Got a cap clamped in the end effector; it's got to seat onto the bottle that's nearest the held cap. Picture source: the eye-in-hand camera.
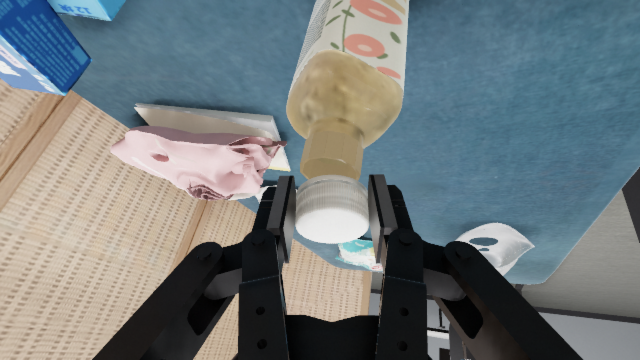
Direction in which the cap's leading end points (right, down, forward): [0.02, -0.79, 0.61]
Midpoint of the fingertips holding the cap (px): (331, 196)

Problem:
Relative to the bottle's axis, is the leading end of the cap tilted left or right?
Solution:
Left
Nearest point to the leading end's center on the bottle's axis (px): (326, 190)
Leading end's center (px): (331, 196)
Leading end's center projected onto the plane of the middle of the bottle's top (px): (334, 179)

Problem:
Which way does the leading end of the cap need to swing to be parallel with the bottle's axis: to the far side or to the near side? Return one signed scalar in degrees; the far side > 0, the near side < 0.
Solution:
-10.4

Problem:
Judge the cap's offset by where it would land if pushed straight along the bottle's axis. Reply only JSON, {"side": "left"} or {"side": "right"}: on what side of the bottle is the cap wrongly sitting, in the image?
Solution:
{"side": "right"}
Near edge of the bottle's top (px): (332, 157)

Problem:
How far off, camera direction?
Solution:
6.5 mm too far from the camera.
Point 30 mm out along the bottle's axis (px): (319, 227)
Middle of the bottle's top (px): (329, 173)
